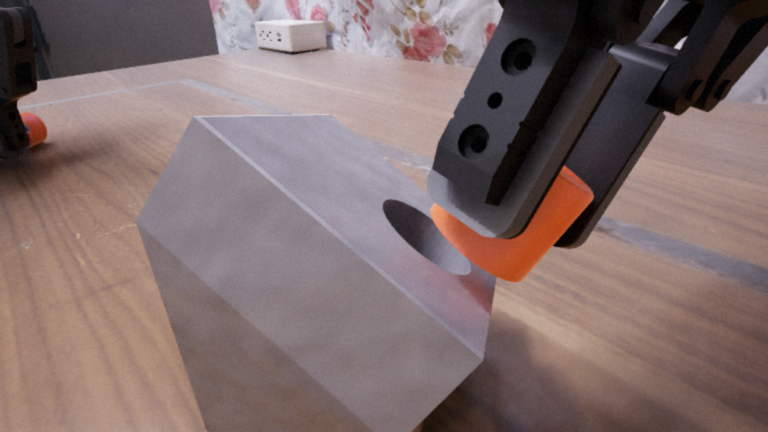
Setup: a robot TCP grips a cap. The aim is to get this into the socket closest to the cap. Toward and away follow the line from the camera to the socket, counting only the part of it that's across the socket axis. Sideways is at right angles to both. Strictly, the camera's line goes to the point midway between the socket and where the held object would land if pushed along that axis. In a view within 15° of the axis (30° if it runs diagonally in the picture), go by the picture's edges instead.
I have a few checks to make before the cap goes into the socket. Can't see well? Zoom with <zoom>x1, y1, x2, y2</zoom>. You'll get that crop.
<zoom>300, 192, 540, 432</zoom>
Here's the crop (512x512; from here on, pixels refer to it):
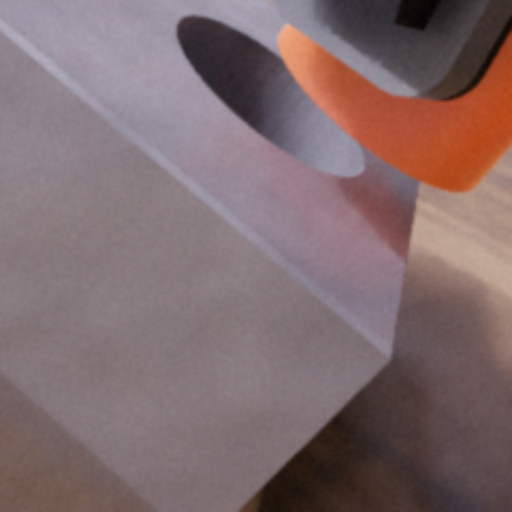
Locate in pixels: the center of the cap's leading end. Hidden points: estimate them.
(377, 105)
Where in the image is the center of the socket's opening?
(272, 92)
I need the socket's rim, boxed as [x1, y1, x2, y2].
[176, 15, 364, 176]
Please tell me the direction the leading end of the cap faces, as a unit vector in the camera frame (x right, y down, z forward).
[-0.54, 0.76, 0.37]
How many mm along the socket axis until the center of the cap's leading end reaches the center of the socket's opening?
8.7 mm
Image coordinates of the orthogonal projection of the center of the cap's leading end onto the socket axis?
(317, 38)
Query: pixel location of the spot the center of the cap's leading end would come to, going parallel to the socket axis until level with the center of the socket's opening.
(328, 161)
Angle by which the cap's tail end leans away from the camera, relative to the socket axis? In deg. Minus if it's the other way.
-3
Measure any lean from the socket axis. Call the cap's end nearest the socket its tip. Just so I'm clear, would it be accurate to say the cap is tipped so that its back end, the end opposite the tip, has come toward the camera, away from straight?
Yes
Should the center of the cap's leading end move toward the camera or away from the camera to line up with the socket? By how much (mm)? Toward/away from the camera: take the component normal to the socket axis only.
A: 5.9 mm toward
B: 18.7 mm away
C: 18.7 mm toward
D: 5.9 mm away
D
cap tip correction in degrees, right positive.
-2
